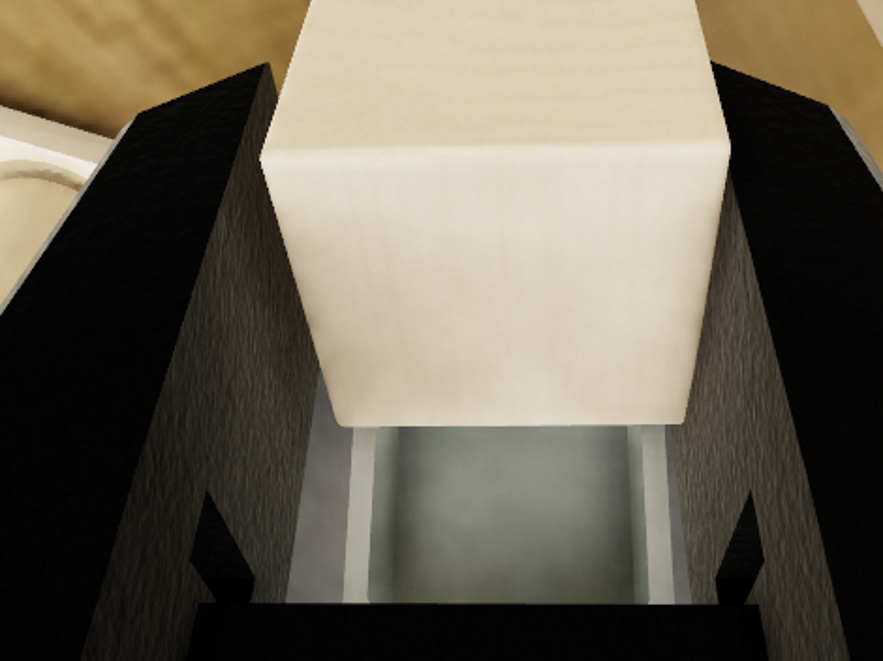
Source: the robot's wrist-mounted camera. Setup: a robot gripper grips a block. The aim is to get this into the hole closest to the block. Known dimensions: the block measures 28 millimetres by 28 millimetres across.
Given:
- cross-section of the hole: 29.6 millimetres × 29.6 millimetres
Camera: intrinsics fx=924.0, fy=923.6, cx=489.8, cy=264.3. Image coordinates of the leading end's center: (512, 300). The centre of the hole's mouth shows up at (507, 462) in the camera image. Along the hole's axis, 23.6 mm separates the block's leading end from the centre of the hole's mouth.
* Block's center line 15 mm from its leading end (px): (504, 171)
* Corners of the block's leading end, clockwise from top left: (376, 201), (653, 195), (687, 428), (336, 430)
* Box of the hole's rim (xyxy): [366, 332, 649, 607]
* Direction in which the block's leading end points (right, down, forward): [0.05, 0.71, 0.71]
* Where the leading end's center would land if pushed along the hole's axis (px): (518, 364)
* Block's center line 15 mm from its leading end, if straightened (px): (505, 238)
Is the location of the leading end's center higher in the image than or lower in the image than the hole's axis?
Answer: Higher
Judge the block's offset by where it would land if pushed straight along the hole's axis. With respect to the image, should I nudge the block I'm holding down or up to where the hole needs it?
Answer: down
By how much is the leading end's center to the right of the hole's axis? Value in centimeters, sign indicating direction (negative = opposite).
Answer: 0.1
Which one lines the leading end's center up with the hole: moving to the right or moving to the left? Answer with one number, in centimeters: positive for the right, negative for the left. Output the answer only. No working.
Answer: -0.1
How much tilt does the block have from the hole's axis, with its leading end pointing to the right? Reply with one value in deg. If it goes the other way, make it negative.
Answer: 0
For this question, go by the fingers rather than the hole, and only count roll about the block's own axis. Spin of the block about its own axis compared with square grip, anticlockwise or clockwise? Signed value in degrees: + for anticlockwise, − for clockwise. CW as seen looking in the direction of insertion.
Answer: -1
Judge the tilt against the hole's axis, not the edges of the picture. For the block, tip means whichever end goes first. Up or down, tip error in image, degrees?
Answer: Down 25°
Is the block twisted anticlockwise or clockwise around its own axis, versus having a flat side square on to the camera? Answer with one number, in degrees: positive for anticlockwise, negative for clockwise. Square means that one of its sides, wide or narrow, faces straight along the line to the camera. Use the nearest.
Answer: -3
